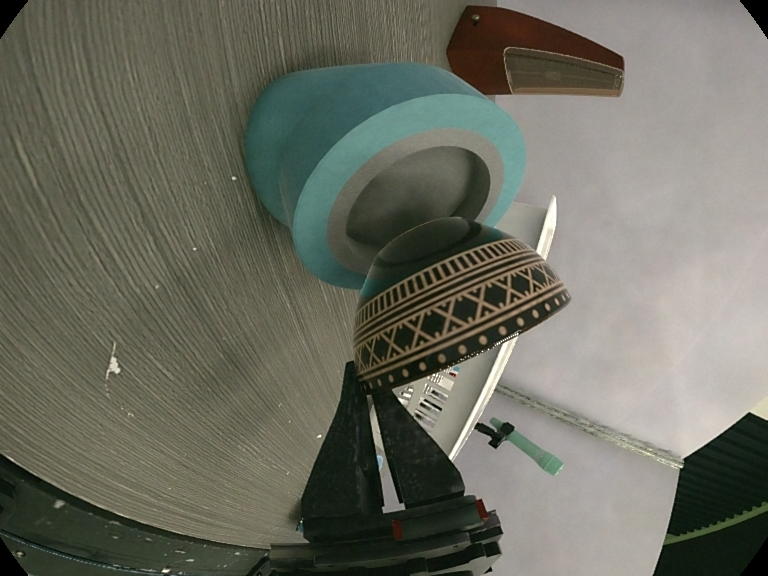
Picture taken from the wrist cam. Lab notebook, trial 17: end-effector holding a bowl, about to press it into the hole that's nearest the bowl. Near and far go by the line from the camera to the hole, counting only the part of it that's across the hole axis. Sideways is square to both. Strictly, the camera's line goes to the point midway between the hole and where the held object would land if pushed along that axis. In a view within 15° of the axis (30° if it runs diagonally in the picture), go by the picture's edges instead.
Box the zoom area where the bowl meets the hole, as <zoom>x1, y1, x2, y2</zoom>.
<zoom>280, 80, 600, 400</zoom>
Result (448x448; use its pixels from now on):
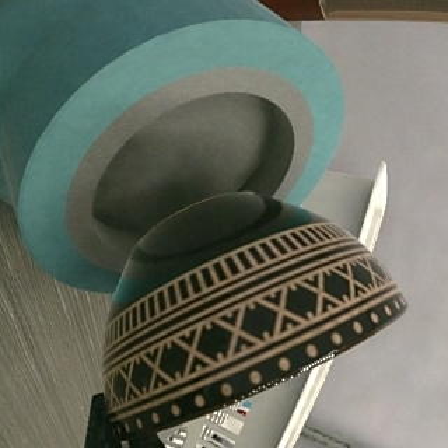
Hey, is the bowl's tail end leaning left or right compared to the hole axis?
Left
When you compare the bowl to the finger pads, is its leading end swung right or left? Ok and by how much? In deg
Left, 11°
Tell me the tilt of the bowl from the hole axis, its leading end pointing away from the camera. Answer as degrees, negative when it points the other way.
-14
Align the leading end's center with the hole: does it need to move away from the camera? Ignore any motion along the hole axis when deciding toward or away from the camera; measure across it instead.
No
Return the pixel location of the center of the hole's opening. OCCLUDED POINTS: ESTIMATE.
(200, 187)
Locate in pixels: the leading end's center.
(196, 228)
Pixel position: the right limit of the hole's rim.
(293, 131)
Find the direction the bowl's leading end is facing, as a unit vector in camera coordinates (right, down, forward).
[-0.38, -0.90, 0.23]
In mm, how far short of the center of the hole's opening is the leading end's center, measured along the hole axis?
8.2 mm
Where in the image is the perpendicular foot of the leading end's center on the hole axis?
(210, 202)
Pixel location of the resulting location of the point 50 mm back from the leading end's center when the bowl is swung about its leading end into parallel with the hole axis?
(261, 341)
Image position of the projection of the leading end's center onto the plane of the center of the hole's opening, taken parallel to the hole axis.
(187, 213)
